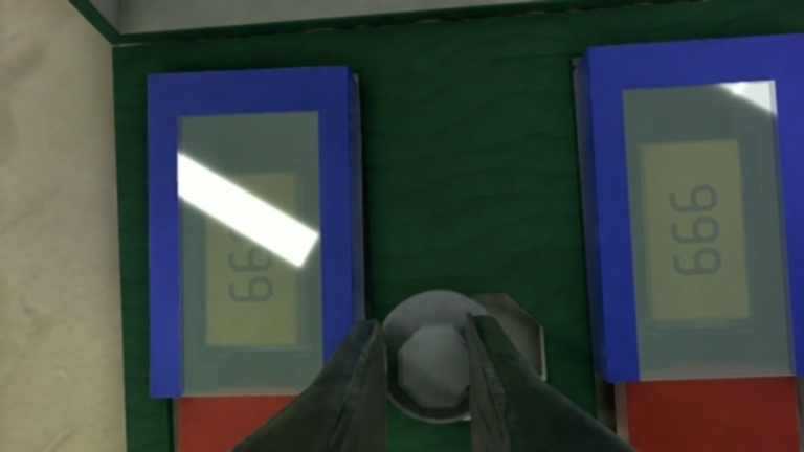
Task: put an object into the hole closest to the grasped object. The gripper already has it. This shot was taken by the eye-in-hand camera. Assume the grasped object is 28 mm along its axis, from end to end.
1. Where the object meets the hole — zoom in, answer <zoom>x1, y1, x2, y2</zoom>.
<zoom>240, 72, 620, 452</zoom>
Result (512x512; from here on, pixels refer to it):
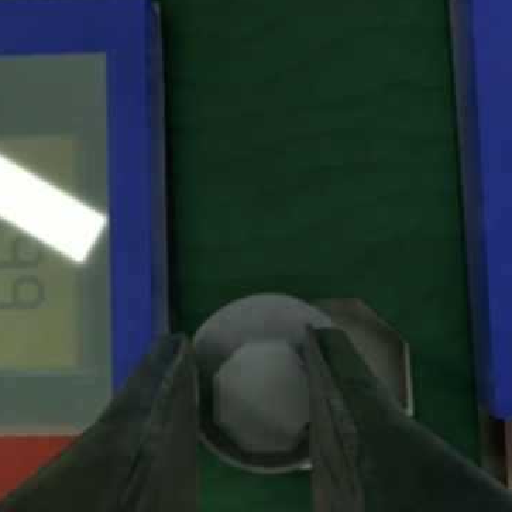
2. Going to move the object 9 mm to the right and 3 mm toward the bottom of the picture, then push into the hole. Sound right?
Yes. It's already straight, so go ahead.
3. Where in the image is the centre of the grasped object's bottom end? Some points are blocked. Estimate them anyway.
[269, 375]
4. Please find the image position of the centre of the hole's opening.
[326, 383]
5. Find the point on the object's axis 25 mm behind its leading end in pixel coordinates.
[266, 395]
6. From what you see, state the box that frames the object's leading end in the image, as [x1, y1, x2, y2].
[188, 292, 352, 458]
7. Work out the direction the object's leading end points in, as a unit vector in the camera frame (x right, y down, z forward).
[0.07, 0.05, 1.00]
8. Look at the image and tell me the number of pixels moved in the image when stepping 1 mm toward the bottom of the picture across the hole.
5.8
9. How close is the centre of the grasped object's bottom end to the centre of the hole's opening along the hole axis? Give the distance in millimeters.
Hard to tell when looking along the axis: about 13 to 32 mm. A side view would help.
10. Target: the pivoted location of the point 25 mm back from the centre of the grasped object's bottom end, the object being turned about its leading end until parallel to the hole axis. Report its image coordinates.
[265, 395]
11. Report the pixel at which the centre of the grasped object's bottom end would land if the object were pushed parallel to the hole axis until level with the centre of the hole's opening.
[271, 365]
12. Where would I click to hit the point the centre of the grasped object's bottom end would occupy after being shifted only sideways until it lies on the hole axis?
[329, 395]
